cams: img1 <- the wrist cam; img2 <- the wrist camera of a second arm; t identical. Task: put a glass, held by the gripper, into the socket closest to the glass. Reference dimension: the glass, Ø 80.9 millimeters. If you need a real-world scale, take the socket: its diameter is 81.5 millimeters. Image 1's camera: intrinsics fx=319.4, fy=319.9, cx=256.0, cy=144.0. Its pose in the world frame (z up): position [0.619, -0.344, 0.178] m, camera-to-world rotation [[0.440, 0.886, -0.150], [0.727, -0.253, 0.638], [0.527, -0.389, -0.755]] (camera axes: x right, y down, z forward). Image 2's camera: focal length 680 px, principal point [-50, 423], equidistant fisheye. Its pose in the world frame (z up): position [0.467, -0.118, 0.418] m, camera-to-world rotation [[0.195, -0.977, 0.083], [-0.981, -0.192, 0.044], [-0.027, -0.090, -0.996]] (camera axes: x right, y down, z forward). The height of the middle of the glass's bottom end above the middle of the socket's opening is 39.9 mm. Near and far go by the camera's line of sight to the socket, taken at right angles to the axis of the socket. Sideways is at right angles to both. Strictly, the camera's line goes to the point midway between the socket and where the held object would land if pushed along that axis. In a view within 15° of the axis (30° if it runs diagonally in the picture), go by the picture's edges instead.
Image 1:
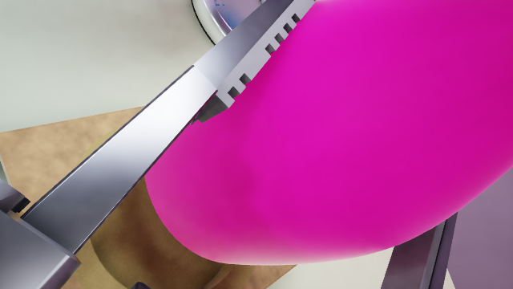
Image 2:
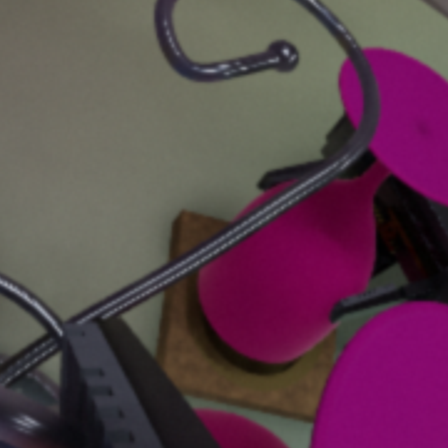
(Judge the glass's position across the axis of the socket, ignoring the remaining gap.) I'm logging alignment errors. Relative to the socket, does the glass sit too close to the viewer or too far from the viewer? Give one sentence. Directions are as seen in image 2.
It sits too close to the viewer.
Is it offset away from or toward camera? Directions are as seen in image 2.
Toward
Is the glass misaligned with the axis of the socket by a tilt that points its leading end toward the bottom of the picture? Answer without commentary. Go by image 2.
Yes
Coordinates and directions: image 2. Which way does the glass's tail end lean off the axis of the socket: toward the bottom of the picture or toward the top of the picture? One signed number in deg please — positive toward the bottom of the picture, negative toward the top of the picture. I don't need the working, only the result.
-6.9
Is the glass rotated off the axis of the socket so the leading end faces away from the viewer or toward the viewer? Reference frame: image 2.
Toward
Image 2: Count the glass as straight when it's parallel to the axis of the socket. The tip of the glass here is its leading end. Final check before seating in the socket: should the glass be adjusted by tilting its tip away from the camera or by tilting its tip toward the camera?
It should be adjusted by tilting its tip 5.6° away from the camera.
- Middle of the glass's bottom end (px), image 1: [236, 164]
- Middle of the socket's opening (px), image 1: [178, 209]
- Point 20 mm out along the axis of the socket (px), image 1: [194, 198]
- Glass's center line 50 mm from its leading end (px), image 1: [322, 133]
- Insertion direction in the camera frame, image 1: [-0.53, 0.39, 0.76]
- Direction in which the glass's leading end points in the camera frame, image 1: [-0.59, 0.25, 0.76]
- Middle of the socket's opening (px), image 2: [258, 311]
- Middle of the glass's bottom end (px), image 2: [262, 296]
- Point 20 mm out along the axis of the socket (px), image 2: [271, 303]
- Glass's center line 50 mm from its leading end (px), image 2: [300, 257]
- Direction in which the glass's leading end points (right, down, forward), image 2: [0.00, 0.24, 0.97]
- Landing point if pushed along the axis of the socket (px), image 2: [237, 313]
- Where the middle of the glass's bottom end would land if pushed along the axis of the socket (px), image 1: [200, 190]
